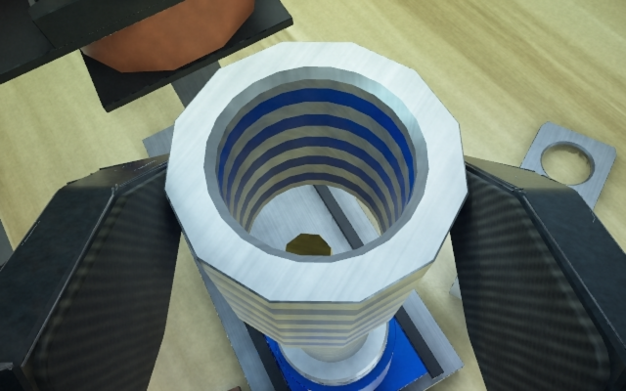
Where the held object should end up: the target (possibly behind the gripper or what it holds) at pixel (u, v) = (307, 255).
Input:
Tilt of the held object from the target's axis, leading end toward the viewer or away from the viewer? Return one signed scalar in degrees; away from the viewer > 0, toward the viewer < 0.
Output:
3
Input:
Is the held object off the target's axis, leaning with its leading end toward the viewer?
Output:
No
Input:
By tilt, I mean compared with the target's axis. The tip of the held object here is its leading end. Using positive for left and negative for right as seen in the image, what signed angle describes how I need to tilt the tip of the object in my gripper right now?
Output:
-5°
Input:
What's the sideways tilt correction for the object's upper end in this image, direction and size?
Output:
Left, 5°
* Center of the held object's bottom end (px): [315, 247]
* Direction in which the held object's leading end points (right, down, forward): [0.00, 0.42, 0.91]
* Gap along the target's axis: 4.5 mm
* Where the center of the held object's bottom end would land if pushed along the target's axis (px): [317, 253]
